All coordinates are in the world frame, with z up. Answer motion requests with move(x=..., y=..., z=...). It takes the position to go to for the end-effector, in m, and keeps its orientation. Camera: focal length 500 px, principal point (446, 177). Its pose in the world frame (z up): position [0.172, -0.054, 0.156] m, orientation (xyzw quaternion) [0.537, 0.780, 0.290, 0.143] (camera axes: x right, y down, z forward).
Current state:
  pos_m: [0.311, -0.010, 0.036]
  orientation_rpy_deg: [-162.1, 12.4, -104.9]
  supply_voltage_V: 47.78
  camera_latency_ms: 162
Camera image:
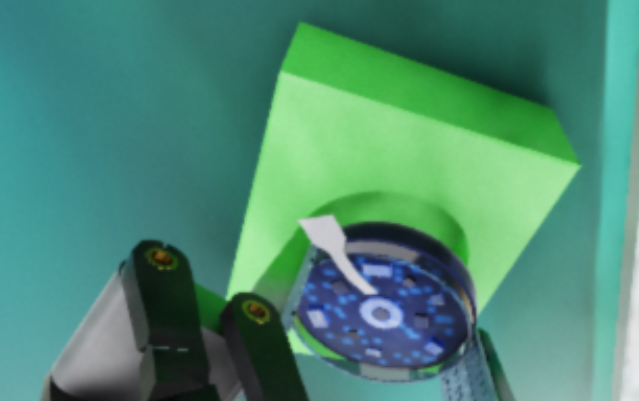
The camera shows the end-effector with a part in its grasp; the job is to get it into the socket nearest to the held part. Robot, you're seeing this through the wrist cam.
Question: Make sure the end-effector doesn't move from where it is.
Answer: move(x=0.311, y=-0.010, z=0.036)

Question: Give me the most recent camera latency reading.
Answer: 162 ms

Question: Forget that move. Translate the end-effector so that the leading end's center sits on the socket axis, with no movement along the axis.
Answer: move(x=0.309, y=-0.015, z=0.036)
